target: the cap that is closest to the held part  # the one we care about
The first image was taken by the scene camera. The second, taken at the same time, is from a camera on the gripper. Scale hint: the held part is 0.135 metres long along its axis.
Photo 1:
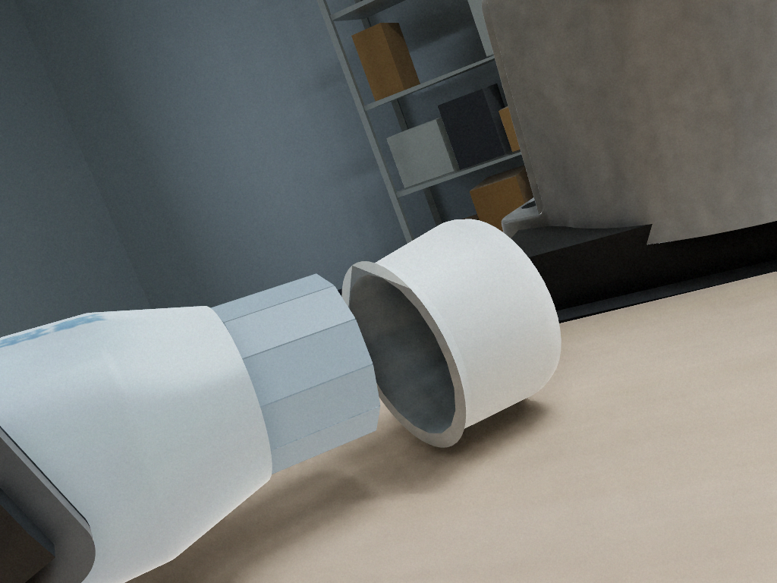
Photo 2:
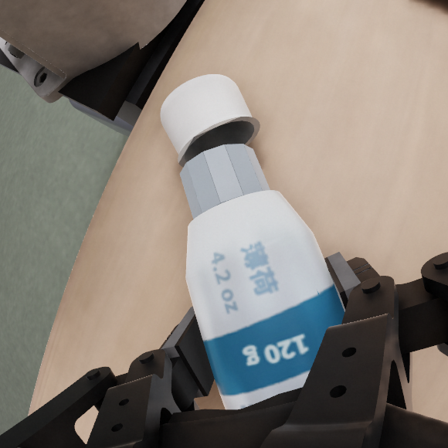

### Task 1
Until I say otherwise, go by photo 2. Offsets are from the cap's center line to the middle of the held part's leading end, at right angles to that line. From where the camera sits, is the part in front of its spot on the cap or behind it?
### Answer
in front
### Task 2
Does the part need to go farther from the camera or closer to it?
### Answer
Farther from the camera, by 3.8 mm.
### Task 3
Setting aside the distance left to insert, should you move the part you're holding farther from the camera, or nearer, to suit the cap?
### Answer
Farther
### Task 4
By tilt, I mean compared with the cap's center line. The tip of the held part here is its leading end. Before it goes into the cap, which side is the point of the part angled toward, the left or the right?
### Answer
It's angled toward the right.
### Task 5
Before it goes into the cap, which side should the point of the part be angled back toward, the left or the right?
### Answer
It should be angled back toward the left.
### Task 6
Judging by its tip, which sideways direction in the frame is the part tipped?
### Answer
Right
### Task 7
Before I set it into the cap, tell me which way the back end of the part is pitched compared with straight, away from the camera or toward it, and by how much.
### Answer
Toward the camera by 5°
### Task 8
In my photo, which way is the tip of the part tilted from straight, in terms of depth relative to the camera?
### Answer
Away from the camera
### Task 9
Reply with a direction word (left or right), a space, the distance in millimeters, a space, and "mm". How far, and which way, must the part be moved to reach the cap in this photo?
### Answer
right 4.9 mm
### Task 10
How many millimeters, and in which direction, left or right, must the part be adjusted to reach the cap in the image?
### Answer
4.9 mm, right
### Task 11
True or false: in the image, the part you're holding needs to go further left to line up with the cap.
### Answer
False
